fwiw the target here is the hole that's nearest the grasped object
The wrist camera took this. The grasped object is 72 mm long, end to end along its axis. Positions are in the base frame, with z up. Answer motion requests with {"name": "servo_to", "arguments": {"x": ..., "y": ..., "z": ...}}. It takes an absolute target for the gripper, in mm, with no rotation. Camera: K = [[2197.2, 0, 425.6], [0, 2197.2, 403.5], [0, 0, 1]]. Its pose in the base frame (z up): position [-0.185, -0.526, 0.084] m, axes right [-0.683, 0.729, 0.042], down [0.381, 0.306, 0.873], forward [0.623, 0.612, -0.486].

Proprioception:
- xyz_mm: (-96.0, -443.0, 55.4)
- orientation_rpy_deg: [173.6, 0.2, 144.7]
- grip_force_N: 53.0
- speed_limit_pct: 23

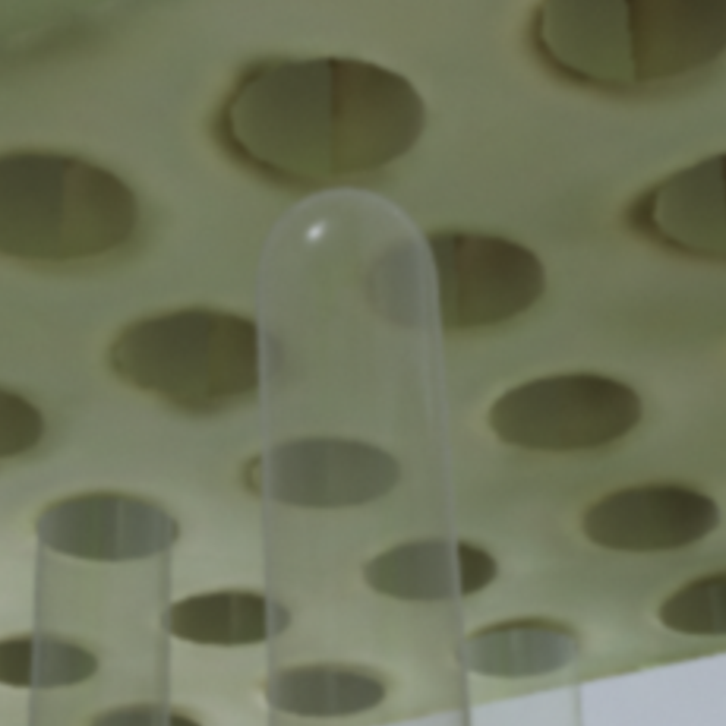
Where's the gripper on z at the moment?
55.4 mm

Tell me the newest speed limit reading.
23%
